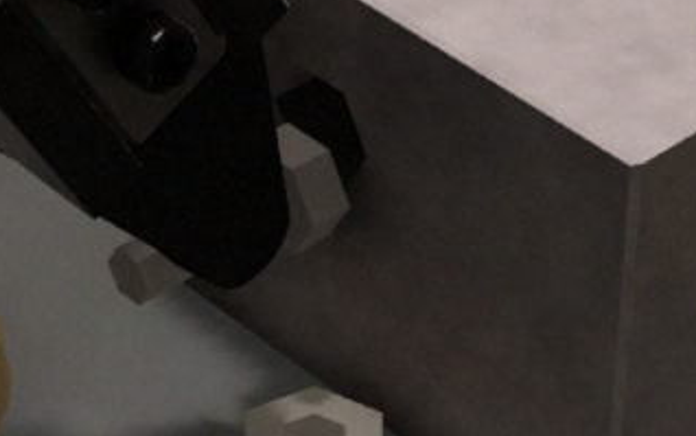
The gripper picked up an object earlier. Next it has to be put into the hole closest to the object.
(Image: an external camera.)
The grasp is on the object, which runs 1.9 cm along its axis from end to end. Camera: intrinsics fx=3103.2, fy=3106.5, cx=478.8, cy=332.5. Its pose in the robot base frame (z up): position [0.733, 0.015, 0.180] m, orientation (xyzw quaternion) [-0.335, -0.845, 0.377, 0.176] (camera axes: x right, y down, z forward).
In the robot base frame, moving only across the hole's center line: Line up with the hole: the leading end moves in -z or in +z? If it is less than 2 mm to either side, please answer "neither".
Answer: +z
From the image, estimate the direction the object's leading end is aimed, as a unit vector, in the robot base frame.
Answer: [-1.00, 0.00, 0.00]
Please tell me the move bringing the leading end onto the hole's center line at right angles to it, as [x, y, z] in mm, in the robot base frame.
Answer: [0.0, 0.0, 4.6]
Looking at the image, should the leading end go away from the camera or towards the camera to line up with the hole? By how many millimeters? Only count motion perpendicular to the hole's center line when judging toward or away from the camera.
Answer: Towards, 3 mm
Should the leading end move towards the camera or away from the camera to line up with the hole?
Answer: Towards
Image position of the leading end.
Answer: x=308, y=179
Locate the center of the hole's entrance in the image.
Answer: x=320, y=127
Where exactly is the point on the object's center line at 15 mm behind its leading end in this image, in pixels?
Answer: x=167, y=255
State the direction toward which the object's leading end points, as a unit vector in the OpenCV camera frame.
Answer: [0.72, -0.43, 0.55]
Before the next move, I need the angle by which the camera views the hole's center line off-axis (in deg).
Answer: 57°
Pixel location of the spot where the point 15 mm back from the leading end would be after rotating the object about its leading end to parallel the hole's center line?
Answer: x=167, y=256
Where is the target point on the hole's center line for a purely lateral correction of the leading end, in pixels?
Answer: x=309, y=133
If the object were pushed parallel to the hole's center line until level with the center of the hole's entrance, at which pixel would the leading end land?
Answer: x=320, y=172
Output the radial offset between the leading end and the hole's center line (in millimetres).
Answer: 5 mm
